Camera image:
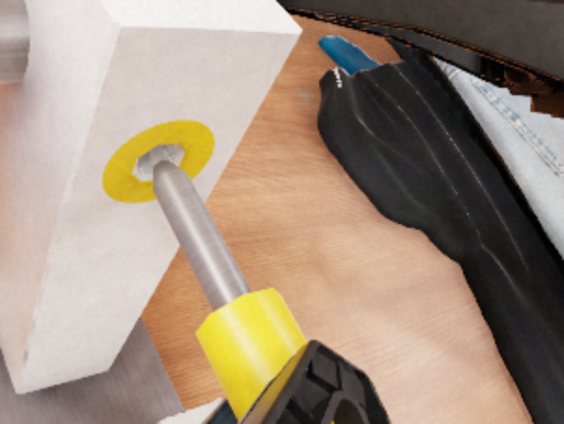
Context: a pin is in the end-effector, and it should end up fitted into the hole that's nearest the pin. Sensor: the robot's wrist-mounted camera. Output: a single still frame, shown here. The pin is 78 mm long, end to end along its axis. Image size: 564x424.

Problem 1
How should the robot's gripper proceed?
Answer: Swing the pin's tail end 2 degrees farther from the camera, pivoting on its leading end. Then slide it straight in.
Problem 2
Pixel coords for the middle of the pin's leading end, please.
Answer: x=161, y=165
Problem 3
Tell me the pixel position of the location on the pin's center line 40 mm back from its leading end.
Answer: x=248, y=331
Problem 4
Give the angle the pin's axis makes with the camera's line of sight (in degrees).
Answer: 55 degrees
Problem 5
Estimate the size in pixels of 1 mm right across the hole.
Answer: 4.7
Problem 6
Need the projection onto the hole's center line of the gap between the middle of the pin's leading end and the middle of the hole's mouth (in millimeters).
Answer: 1.1 mm
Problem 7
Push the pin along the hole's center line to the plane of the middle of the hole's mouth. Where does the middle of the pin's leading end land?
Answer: x=159, y=162
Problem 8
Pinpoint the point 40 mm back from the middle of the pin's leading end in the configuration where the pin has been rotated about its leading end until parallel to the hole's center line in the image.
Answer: x=253, y=330
